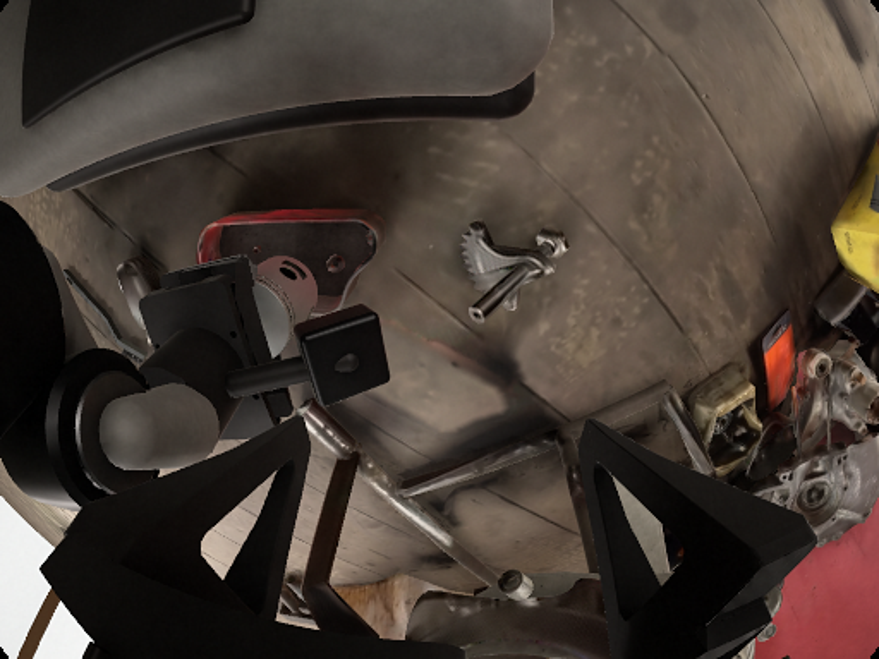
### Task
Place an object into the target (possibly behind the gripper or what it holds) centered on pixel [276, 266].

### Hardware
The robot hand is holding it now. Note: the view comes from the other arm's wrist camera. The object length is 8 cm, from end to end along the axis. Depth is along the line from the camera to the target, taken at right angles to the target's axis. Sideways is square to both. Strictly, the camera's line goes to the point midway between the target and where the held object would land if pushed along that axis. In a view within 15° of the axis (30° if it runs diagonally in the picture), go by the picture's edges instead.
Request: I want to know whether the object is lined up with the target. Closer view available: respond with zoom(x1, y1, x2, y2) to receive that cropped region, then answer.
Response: zoom(140, 100, 480, 440)
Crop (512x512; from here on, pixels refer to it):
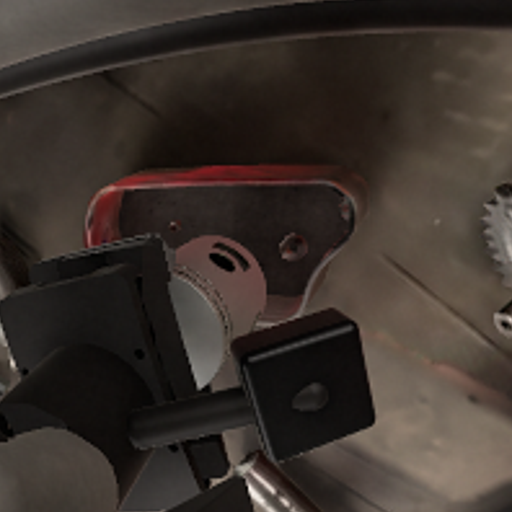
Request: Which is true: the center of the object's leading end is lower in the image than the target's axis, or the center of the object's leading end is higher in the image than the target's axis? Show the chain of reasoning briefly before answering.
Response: Leading end at [215, 288], target at [204, 251]
Gap along the axis ≈ 3.2 mm
Pushed straight in, it lands at [217, 287]
Its miss has a component of 35.3 px toward the bottom of the picture
Scale that way ≈ 1.61 px/mm
Offset = 35.3 / 1.61 = 21.9 mm
Answer: lower
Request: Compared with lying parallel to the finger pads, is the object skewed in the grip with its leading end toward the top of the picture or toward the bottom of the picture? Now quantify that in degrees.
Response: down, 1 degree
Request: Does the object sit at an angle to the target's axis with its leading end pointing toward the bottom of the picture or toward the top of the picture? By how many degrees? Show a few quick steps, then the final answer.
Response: Leading end at [215, 288]
50 mm back along its center line: [182, 318]
If it were straight, that would be at [181, 323]
The difference has a component of 3.0 px toward the top of the picture
At about 1.85 px/mm, that's 3.0 / 1.85 = 1.6 mm
Its rear end leans asin(1.6 / 50) = 2° that way, so its leading end points toward the bottom of the picture
Answer: down, 2 degrees
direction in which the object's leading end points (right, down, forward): [-0.01, -0.40, 0.91]
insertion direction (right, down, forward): [0.01, -0.45, 0.89]
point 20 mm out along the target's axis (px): [190, 262]
